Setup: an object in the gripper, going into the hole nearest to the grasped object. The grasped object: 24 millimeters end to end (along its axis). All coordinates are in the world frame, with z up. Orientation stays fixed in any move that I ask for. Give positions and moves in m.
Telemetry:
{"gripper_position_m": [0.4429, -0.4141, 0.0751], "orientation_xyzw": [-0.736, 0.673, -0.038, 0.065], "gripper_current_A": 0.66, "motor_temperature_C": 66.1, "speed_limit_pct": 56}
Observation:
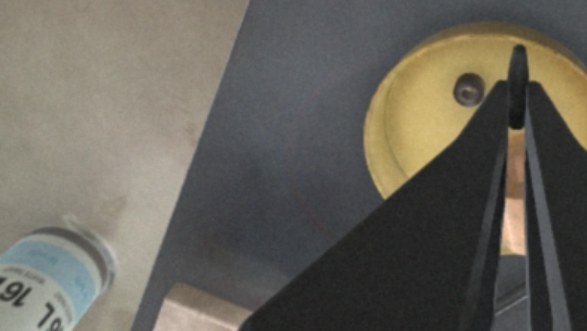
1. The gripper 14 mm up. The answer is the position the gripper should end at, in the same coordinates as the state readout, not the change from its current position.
[0.4429, -0.4141, 0.0891]
